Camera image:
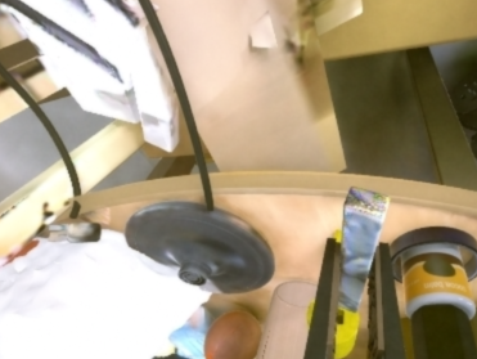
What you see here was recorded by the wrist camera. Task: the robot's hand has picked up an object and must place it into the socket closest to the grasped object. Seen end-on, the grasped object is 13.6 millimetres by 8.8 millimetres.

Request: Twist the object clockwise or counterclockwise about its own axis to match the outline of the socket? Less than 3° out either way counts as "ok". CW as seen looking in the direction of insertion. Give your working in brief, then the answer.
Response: Across its leading end, its midline runs from x=338, y=299 to x=358, y=307
Matched to the socket, that would run from x=337, y=302 to x=359, y=304
So it's rolled about 15° clockwise
Answer: Counterclockwise
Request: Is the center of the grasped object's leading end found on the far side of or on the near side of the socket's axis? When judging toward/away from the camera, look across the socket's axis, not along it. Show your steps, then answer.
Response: Leading end at x=348, y=303, socket at x=333, y=315
Gap along the axis ≈ 29.3 mm
Pushed straight in, it lands at x=345, y=322
Its miss has a component of 4.5 px to the near side
Scale that way ≈ 1.41 px/mm
Offset = 4.5 / 1.41 = 3.2 mm
Answer: Near side
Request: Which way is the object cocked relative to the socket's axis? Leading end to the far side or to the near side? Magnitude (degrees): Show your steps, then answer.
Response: If it were straight, the object would be seen about 26° from end-on
It's seen about 16° from end-on
Its rear end leans 26 - 16 = 10° to the near side, so its leading end points to the far side
Answer: Far side, 10°
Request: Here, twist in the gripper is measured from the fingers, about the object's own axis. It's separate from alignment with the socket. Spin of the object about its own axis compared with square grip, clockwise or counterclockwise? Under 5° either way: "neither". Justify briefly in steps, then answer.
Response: Across its leading end, its midline runs from x=338, y=299 to x=358, y=307
Square in the fingers, that would run from x=337, y=302 to x=359, y=304
So it's rolled about 15° clockwise
Answer: Clockwise
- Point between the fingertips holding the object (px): x=355, y=259
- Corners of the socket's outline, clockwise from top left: x=323, y=307, x=344, y=309, x=343, y=324, x=321, y=322
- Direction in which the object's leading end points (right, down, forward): [0.04, 0.58, 0.81]
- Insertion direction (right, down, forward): [0.01, 0.72, 0.70]
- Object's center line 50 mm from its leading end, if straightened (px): x=355, y=259
